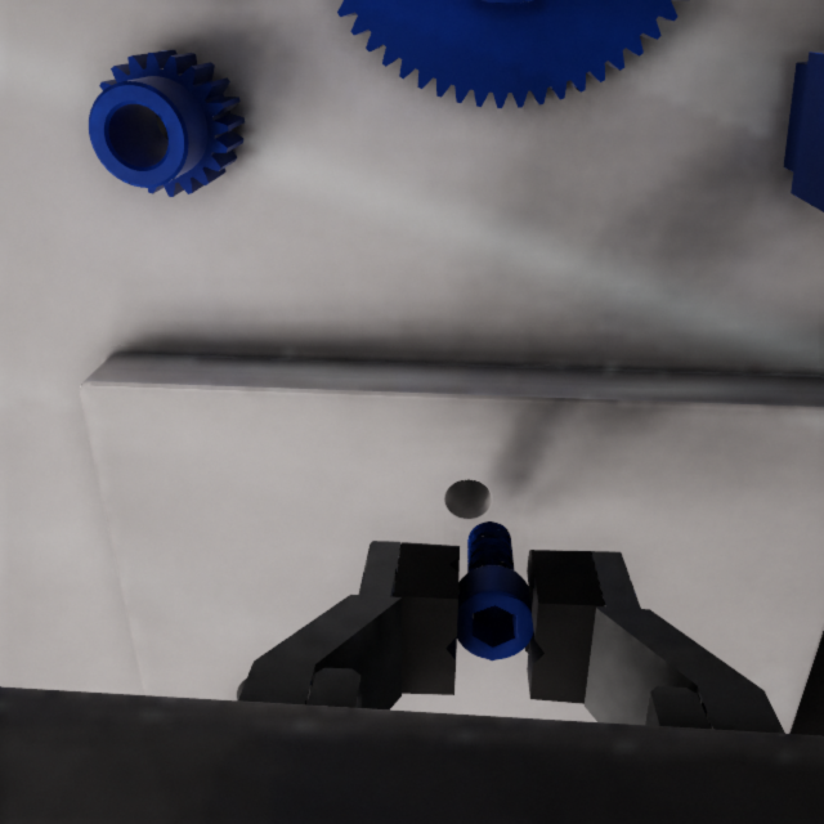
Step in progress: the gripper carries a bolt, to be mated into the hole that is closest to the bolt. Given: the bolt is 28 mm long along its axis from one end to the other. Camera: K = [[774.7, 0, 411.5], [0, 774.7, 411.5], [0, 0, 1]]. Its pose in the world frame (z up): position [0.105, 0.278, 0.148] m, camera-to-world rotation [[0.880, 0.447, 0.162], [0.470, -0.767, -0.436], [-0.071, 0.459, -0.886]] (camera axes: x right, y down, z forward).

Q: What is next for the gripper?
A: Tilt the bolt's back end 9° away from the viewer, pivoting on its leading end. Move the bolt 4.0 mm to the left and 3.4 mm toward the viewer. Then guide it straight in.
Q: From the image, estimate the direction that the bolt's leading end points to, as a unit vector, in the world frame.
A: [0.07, -0.13, -0.99]
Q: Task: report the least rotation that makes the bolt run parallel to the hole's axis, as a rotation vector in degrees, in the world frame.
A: [8, 4, 0]
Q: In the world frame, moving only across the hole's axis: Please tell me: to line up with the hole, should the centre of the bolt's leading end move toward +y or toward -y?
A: +y
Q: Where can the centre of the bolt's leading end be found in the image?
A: [489, 539]
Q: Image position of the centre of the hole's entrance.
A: [468, 499]
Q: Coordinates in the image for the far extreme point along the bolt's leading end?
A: [489, 558]
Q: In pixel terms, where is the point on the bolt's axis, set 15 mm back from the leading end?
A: [491, 581]
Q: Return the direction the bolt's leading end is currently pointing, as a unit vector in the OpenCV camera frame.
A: [0.07, -0.32, 0.95]
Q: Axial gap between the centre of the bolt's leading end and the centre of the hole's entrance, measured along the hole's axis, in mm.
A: 8.4 mm
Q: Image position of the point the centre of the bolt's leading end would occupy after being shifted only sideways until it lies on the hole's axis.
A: [468, 524]
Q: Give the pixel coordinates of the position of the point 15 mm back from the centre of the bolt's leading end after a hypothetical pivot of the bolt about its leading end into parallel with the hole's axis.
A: [490, 592]
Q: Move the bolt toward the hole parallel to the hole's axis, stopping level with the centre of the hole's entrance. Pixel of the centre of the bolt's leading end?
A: [488, 513]
